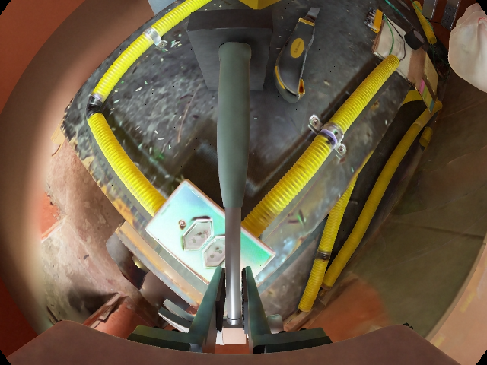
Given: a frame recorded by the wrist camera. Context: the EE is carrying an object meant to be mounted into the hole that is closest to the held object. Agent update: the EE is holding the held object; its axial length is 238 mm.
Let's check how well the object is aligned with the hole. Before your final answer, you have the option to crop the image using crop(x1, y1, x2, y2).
crop(160, 0, 350, 190)
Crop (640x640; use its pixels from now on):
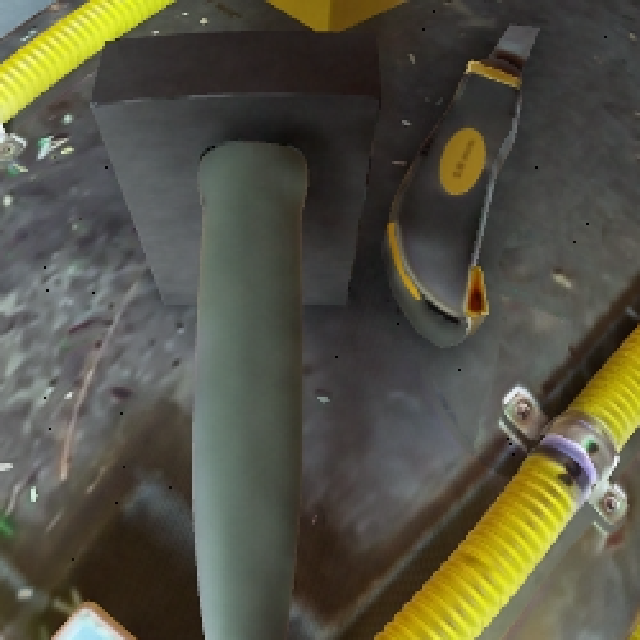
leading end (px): (254, 163)
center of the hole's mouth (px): (252, 166)
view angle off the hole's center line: 51°
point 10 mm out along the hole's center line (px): (251, 194)
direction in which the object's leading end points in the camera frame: [0.01, -1.00, 0.03]
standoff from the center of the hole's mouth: 11.7 mm
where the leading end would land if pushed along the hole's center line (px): (256, 129)
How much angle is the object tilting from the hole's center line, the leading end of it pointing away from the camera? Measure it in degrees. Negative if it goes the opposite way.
0
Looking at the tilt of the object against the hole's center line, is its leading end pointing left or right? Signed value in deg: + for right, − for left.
0
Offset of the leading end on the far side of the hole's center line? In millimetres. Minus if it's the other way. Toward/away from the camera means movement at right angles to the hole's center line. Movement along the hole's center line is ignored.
-15.5
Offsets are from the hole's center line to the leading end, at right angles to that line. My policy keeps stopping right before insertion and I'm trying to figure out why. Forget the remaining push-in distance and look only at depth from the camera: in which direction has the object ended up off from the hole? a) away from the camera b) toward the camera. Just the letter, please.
b
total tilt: 1°
